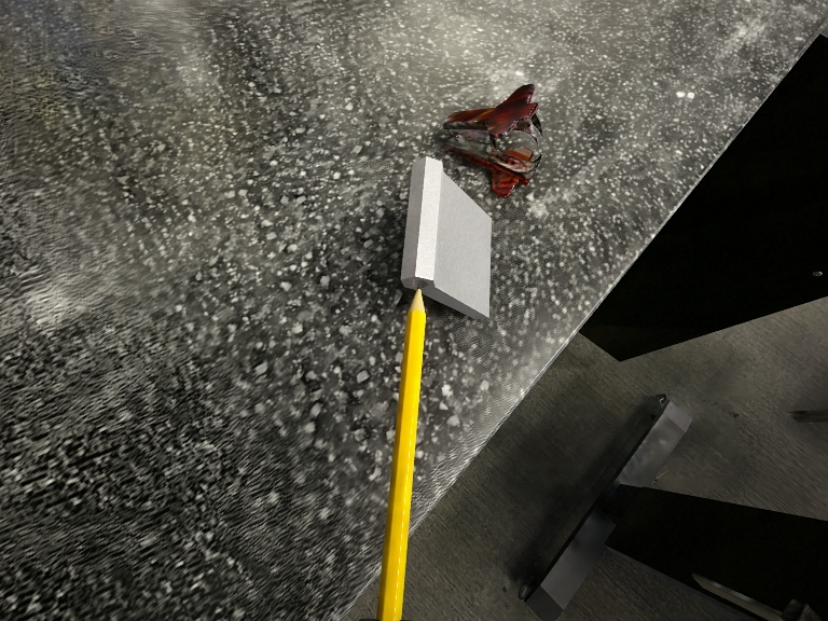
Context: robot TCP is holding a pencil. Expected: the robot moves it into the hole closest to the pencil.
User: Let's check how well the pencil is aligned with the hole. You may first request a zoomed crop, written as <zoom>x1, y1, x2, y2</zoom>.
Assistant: <zoom>360, 250, 470, 360</zoom>
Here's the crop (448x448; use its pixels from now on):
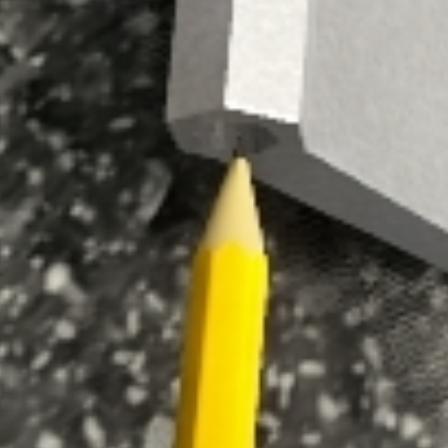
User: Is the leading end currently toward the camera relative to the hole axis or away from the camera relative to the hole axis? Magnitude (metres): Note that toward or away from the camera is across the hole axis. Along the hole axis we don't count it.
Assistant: Toward, 0.0017 m
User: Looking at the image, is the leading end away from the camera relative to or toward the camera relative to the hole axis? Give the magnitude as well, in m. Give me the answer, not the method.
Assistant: Toward, 0.0017 m
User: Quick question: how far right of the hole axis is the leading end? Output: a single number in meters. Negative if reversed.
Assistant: 0.0004
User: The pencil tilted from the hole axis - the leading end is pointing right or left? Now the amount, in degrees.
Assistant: 0 deg
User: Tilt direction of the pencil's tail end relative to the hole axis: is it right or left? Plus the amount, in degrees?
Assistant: 0 deg
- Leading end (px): (241, 135)
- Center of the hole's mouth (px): (237, 137)
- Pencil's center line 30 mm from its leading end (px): (216, 417)
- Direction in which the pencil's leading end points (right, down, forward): [0.09, -0.92, 0.39]
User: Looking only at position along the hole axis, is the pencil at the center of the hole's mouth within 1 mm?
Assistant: Yes
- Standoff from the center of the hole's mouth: 0.0005 m
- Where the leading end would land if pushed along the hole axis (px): (242, 131)
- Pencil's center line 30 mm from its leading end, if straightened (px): (216, 424)
